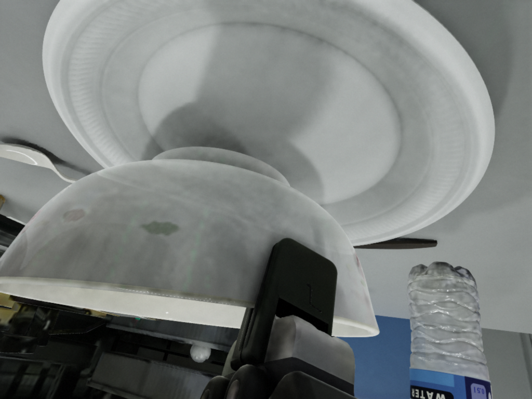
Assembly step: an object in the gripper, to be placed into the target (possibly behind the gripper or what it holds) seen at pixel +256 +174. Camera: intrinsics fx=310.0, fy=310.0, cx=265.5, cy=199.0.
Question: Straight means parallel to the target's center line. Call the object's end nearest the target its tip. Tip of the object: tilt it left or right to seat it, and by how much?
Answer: Right by 5.3°
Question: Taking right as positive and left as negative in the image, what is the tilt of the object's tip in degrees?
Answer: -5.3°
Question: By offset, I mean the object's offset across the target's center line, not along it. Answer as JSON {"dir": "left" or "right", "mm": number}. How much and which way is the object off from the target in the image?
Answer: {"dir": "left", "mm": 19}
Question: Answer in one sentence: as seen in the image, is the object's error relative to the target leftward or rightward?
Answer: Its error is leftward.
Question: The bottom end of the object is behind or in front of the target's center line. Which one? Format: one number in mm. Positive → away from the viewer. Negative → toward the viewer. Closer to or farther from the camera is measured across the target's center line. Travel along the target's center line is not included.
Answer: 16
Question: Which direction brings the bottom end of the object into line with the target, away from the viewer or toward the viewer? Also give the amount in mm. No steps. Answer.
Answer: Toward, 16 mm
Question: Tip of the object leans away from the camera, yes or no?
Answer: No
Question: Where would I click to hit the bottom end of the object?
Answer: (220, 187)
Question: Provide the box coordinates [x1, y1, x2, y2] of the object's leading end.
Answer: [147, 146, 291, 214]
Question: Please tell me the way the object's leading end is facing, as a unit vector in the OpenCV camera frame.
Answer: [0.10, -0.90, 0.42]
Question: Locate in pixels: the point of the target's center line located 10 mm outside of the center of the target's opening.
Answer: (253, 189)
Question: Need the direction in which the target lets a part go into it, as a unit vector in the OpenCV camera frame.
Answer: [0.19, -0.87, 0.46]
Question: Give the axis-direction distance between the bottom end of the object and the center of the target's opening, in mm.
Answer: 5 mm
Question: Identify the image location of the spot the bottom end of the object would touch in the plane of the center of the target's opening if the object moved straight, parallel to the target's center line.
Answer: (222, 179)
